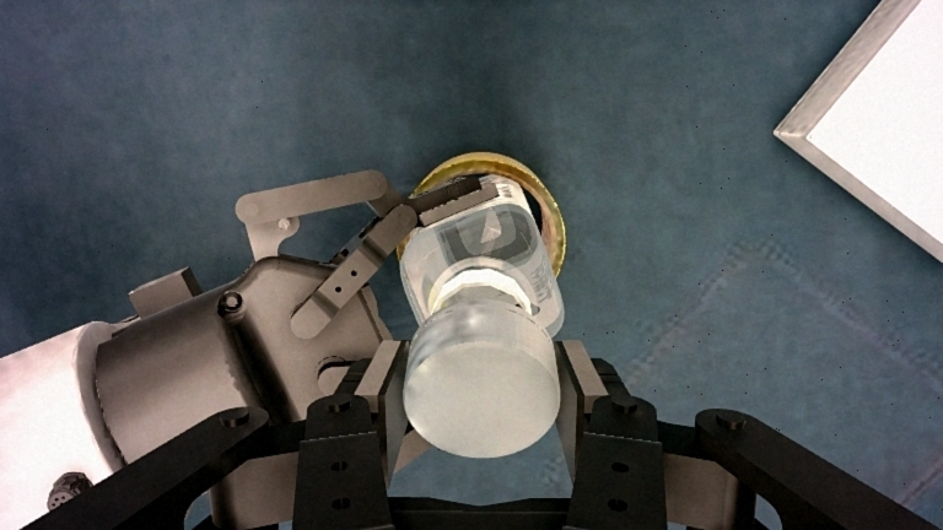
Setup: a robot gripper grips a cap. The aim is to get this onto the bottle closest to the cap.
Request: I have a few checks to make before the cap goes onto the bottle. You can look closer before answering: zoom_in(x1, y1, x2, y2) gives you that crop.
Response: zoom_in(340, 200, 640, 500)
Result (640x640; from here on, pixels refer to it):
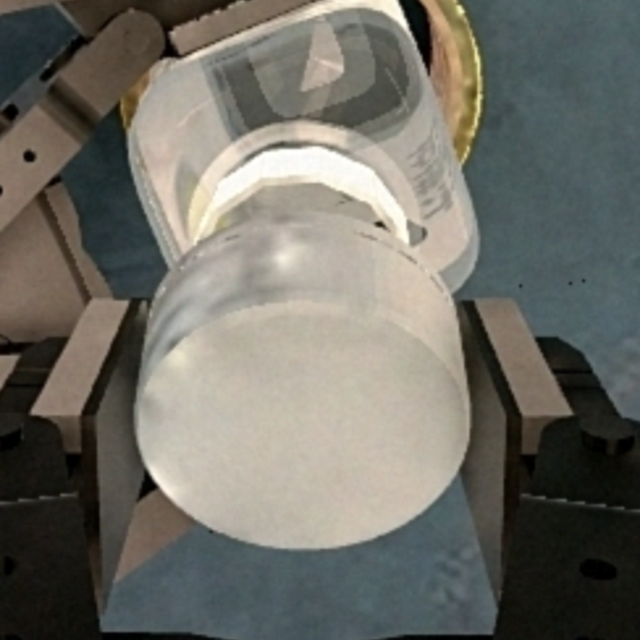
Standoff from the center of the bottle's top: 27 mm
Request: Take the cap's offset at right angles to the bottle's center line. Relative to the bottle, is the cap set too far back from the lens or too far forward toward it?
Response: Too far forward toward the lens, 3 mm.
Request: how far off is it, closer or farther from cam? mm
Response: closer, 3 mm
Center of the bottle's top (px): (301, 280)
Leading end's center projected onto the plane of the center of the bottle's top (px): (304, 264)
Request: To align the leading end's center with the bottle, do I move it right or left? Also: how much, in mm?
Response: 0 mm
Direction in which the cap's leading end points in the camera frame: [0.02, -0.48, 0.87]
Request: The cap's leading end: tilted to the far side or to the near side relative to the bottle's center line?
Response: Near side
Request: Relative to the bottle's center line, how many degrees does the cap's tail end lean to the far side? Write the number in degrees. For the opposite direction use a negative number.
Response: +14
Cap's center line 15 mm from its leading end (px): (301, 418)
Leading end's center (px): (302, 339)
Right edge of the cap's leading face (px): (458, 343)
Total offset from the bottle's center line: 3 mm
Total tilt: 14°
